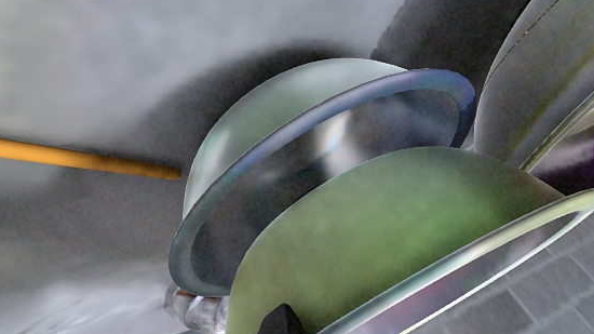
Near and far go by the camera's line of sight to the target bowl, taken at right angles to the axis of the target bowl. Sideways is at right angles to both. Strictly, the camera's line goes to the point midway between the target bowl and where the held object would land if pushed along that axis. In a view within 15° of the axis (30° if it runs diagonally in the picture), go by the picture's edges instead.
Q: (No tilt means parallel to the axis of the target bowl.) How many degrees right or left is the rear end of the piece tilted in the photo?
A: 2° left.
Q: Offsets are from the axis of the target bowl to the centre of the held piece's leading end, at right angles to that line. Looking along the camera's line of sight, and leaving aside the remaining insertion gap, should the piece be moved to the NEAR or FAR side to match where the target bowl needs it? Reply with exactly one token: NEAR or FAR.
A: FAR
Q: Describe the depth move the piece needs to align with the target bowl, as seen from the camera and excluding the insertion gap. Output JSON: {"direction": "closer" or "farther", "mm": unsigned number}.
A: {"direction": "farther", "mm": 12.3}
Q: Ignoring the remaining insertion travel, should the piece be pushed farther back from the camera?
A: Yes.
